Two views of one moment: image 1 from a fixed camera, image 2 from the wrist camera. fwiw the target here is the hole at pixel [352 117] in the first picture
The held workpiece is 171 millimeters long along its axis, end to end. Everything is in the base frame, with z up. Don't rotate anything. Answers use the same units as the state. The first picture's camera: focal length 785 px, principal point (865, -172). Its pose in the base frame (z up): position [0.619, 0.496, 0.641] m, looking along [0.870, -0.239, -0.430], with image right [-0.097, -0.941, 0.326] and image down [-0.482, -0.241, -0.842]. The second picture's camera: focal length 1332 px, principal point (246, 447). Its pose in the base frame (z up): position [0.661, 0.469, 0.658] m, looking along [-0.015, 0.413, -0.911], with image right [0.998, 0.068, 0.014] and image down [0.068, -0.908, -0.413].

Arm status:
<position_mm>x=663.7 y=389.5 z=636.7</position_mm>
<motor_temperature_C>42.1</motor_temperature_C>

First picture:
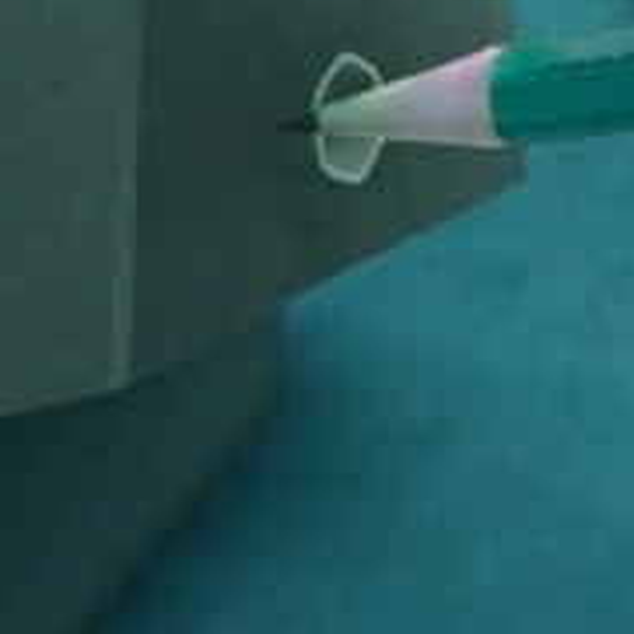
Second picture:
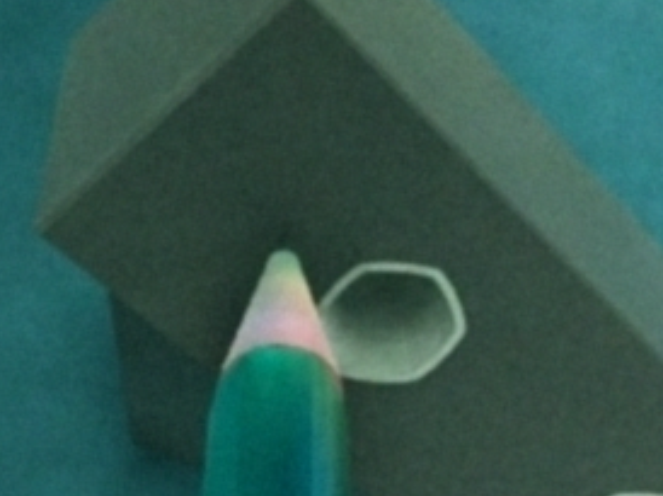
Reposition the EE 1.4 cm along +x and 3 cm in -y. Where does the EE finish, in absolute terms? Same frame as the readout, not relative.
x=677.7 y=359.5 z=636.7
